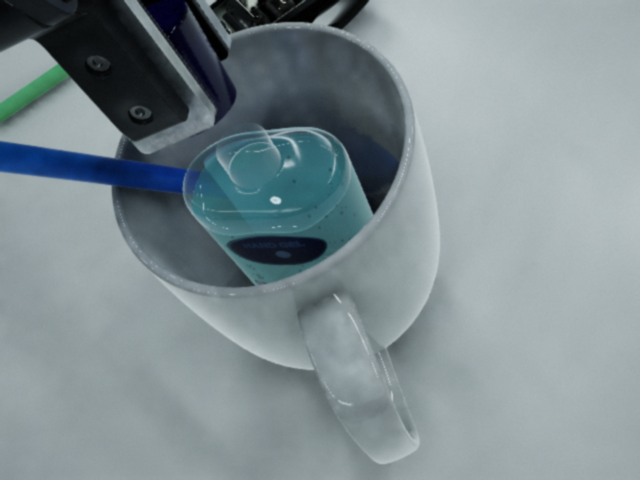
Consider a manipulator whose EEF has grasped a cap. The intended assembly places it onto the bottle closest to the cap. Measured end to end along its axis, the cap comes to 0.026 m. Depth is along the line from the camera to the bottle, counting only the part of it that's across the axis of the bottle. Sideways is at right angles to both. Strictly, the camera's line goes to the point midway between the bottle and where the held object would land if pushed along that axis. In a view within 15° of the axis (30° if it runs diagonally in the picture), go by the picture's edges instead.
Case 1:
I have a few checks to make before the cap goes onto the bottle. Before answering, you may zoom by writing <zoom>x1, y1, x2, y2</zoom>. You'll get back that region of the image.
<zoom>110, 10, 360, 260</zoom>
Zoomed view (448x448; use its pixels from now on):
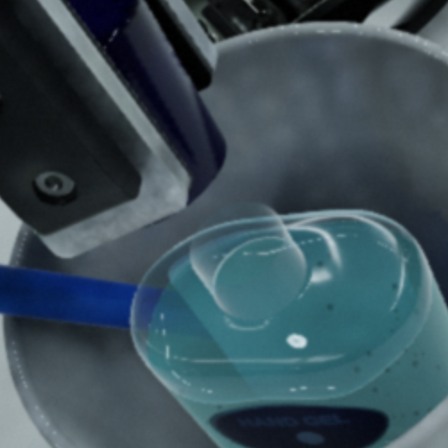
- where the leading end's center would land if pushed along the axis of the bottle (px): [216, 263]
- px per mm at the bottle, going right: 6.4
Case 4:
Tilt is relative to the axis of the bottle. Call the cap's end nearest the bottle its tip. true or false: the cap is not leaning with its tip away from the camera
true
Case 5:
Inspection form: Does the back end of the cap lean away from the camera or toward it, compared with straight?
The back end leans 15° away from the camera.
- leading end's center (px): [158, 177]
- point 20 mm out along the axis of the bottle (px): [210, 205]
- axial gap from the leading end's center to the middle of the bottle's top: 22.6 mm
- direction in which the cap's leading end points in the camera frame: [0.38, 0.62, 0.68]
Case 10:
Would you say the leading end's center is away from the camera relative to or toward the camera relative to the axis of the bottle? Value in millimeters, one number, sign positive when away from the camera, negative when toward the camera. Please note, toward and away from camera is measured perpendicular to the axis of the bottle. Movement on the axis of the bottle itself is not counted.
7.6
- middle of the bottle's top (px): [258, 280]
